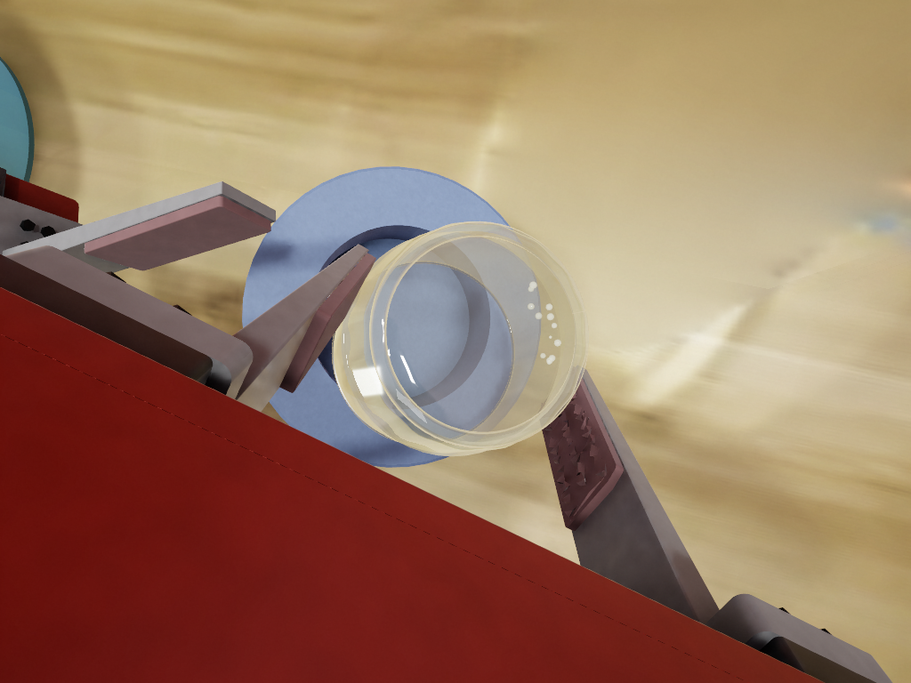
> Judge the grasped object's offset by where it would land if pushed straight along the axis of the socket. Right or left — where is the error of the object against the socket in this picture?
Right
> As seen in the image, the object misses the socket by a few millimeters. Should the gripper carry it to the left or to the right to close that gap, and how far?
To the left, 8 mm
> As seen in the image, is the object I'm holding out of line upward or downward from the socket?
downward
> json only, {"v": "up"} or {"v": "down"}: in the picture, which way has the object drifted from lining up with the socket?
{"v": "down"}
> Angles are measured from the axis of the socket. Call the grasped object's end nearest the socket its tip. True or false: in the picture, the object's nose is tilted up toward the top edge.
False
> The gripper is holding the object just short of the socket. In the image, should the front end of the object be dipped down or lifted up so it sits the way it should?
up
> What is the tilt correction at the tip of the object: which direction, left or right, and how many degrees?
Left, 2°
